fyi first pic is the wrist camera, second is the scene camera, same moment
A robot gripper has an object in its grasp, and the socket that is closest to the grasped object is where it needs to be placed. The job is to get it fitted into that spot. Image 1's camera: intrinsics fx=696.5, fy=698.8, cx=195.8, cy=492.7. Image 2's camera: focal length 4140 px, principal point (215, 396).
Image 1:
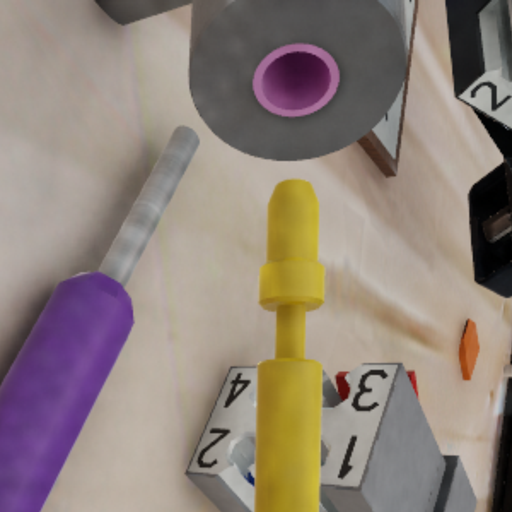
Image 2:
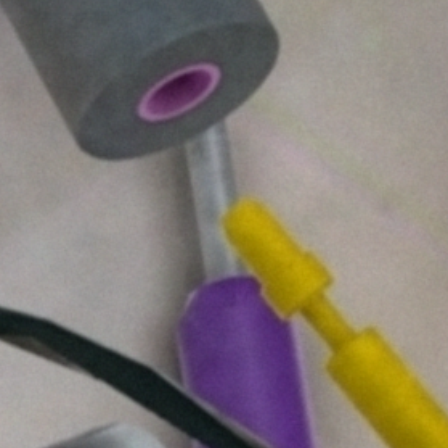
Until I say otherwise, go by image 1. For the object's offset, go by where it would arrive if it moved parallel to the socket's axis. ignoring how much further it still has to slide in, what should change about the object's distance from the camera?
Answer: make it farther
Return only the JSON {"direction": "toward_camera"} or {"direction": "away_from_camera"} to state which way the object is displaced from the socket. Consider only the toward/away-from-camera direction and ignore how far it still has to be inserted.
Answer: {"direction": "toward_camera"}
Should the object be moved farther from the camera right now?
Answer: Yes
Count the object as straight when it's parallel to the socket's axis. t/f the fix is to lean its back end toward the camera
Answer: true
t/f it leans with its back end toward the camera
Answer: false
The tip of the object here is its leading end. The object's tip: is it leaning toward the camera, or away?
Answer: toward
